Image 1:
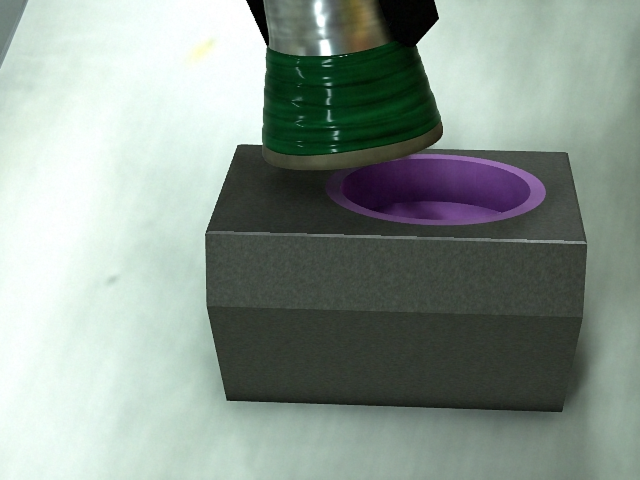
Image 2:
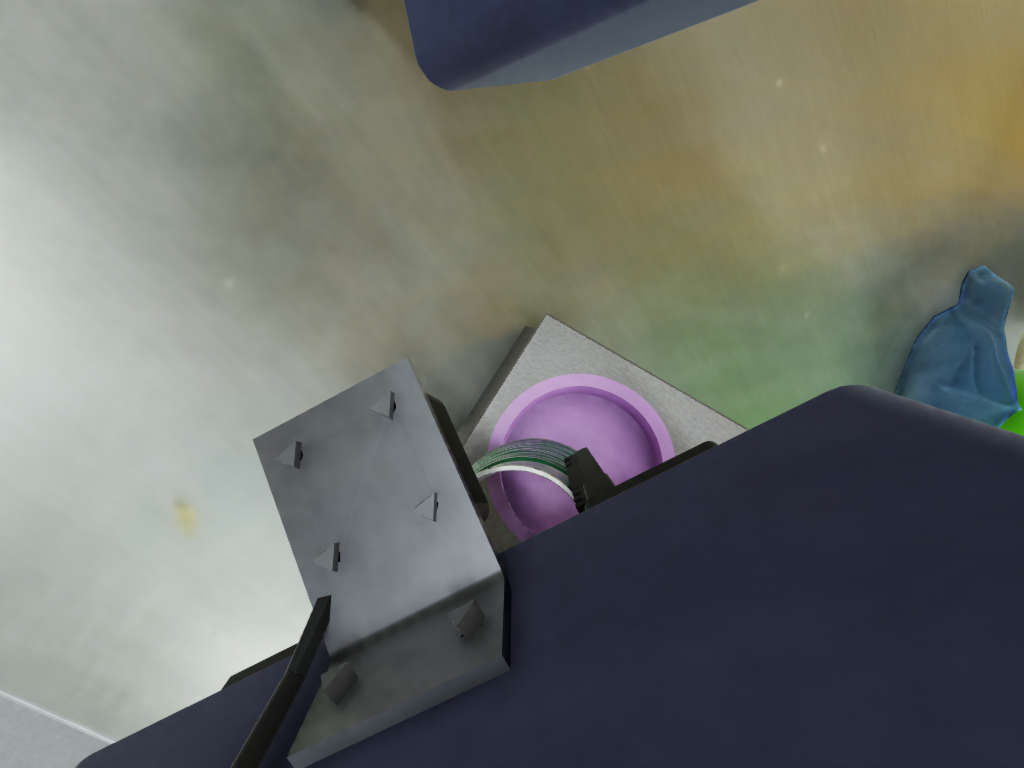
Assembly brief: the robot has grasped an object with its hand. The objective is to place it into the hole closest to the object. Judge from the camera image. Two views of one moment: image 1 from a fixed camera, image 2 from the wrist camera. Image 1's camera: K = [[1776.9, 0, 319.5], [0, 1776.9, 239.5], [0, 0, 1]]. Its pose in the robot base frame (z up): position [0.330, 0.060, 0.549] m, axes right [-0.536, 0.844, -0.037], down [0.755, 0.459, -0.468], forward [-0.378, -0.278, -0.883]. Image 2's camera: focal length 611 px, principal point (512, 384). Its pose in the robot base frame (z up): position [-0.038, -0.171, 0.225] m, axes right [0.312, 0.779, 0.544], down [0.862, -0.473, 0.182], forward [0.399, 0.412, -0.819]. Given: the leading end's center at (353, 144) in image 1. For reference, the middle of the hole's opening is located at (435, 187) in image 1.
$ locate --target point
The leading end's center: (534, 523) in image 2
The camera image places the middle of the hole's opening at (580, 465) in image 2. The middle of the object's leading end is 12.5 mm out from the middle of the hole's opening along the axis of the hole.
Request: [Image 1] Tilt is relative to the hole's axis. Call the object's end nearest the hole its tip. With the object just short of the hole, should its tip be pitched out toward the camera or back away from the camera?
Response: Back away from the camera
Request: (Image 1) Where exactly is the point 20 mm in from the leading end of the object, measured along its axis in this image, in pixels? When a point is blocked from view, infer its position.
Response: (344, 82)
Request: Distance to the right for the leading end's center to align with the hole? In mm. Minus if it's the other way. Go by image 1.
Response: 26.2
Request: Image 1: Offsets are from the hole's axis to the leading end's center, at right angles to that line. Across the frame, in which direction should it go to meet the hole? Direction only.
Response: right
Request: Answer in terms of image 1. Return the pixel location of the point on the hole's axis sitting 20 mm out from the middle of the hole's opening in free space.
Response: (437, 126)
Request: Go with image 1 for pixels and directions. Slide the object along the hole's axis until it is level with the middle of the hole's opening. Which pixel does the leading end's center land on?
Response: (352, 181)
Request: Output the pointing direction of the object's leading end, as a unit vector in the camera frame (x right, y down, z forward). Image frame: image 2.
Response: [0.14, 0.10, 0.99]
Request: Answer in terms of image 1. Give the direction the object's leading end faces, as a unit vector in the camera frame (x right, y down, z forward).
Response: [0.14, 0.94, 0.30]
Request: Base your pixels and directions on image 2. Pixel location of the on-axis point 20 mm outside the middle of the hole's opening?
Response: (585, 461)
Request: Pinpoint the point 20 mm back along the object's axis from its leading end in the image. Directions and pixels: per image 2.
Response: (528, 530)
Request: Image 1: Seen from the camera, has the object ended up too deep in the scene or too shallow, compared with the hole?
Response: Too deep
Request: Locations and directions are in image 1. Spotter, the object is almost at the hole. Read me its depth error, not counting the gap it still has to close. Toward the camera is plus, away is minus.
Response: -4.4 mm
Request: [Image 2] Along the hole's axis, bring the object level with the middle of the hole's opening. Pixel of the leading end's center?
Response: (534, 522)
